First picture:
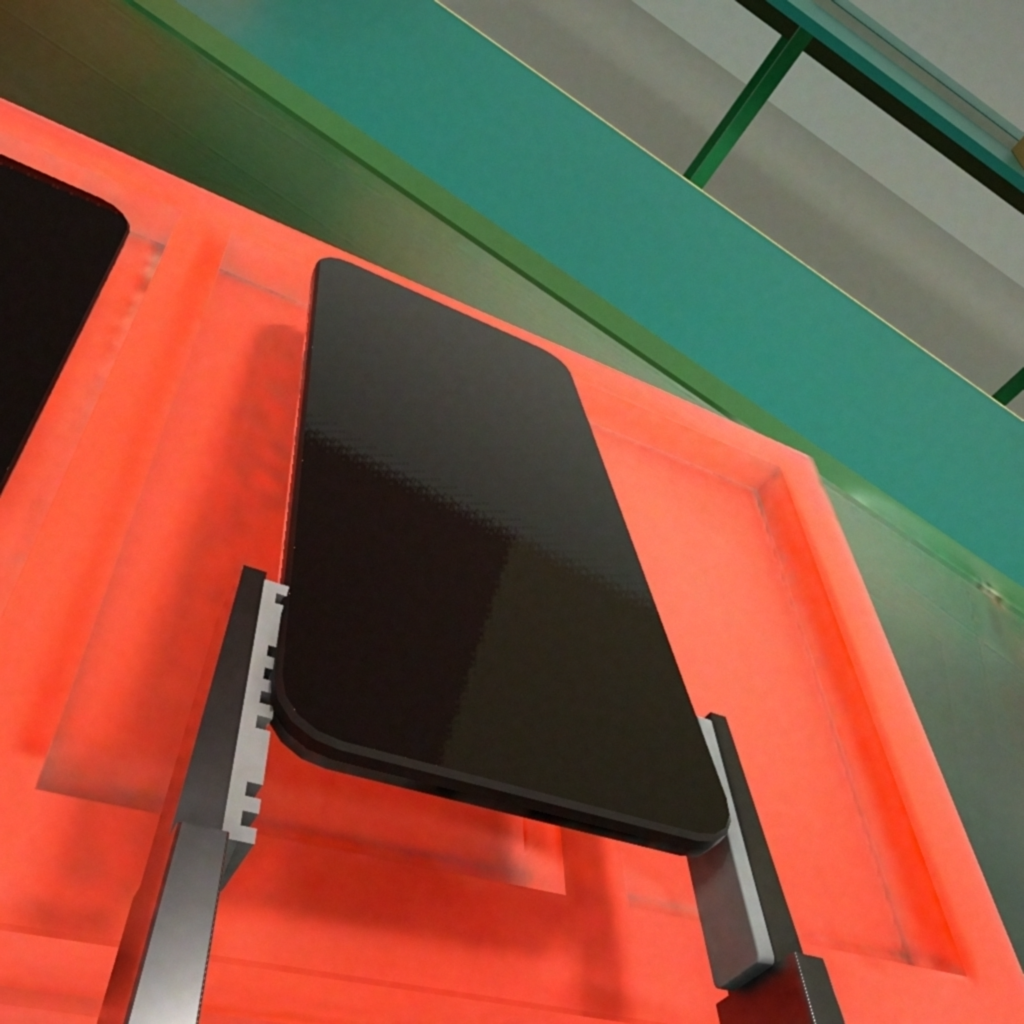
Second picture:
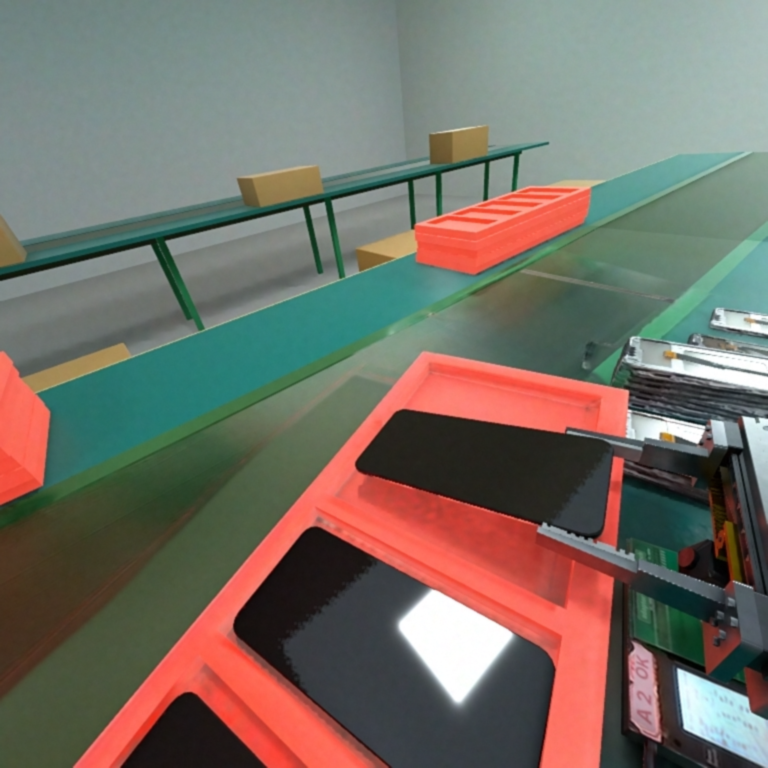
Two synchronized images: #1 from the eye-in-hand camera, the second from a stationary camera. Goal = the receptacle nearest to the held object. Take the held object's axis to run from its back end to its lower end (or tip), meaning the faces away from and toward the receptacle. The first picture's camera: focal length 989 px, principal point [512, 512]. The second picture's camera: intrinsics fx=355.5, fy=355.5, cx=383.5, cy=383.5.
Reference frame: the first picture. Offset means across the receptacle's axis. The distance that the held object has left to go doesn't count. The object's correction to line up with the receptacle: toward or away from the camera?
Away
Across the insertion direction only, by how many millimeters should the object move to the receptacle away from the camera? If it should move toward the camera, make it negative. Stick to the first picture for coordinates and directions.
+4.7 mm
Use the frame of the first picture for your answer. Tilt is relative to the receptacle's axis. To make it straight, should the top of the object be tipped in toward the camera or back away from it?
It should be tipped 8 degrees in toward the camera.
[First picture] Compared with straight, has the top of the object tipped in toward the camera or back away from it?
It has tipped 8 degrees back away from the camera.
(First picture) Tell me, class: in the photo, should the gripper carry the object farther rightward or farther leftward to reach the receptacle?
It should carry it farther leftward.
